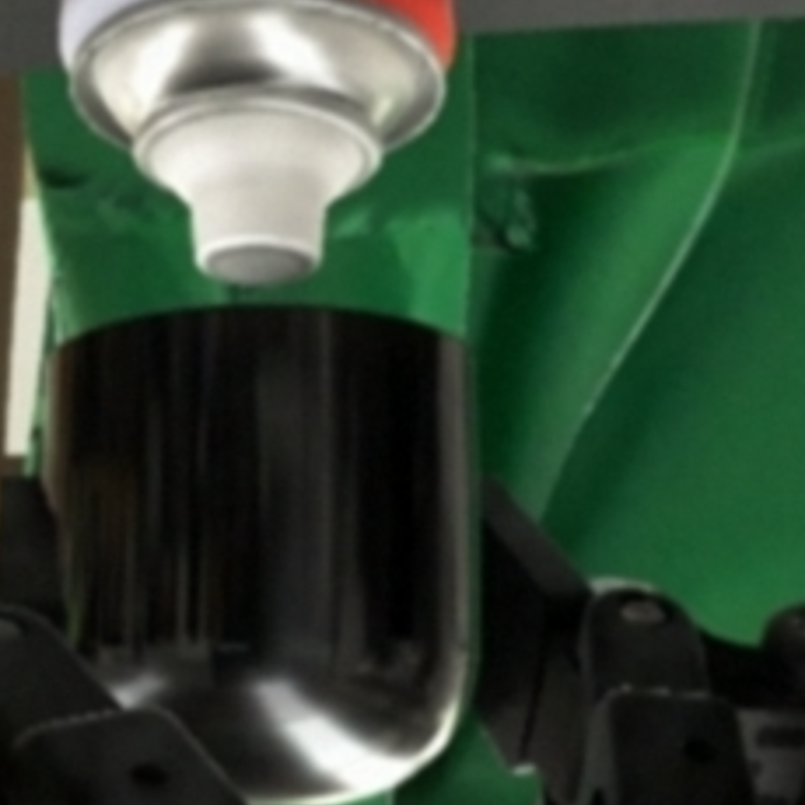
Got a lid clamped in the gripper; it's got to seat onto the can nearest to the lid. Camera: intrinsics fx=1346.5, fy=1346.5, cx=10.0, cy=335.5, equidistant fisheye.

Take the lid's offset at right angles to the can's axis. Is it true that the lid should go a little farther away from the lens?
No

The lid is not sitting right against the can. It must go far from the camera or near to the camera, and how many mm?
Near to the camera, by 2.8 mm.

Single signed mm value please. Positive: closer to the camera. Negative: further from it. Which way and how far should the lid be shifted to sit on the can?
2.8
